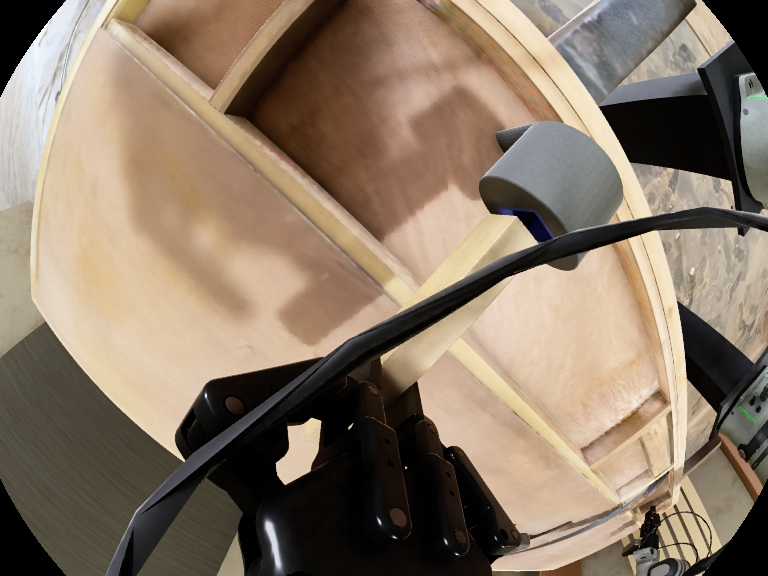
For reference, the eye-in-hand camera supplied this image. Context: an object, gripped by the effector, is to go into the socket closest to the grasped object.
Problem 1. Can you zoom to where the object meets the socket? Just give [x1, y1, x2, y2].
[330, 180, 590, 440]
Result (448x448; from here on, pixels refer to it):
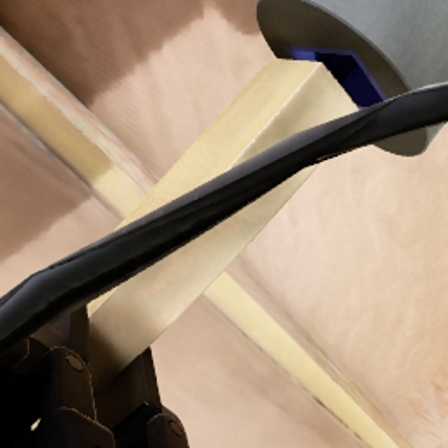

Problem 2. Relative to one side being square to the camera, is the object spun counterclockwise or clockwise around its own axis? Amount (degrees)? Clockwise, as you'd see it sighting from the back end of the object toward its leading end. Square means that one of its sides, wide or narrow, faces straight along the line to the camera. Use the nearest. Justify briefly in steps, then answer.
Across its leading end, its midline runs from [293, 58] to [332, 106]
Square to the camera, that would run from [288, 60] to [338, 105]
So it's rolled about 25° clockwise
Final answer: Clockwise, 25°

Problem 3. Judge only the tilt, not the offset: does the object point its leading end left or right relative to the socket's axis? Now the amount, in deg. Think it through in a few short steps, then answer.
Leading end at [313, 83]
50 mm back along its center line: [209, 202]
If it were straight, that would be at [206, 200]
The difference has a component of 3.1 px right
At about 3.28 px/mm, that's 3.1 / 3.28 = 0.9 mm
Its back end leans asin(0.9 / 50) = 1° that way, so its leading end points left
Final answer: Left, 1°

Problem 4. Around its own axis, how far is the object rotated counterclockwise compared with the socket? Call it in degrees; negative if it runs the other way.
2

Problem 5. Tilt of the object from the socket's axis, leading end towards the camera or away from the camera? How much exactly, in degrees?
Towards, 1°

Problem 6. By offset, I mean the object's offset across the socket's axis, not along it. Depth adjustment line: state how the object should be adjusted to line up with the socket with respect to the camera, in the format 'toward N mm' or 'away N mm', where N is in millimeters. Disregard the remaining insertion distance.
toward 2.5 mm
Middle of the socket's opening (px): [338, 79]
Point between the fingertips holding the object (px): [87, 331]
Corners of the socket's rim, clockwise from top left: [289, 50], [352, 55], [392, 114], [327, 97]
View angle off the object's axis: 72°
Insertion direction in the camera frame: [0.68, -0.72, -0.11]
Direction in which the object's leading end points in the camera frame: [0.67, -0.74, -0.12]
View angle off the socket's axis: 69°
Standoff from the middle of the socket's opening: 5.7 mm
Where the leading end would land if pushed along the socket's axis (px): [324, 70]
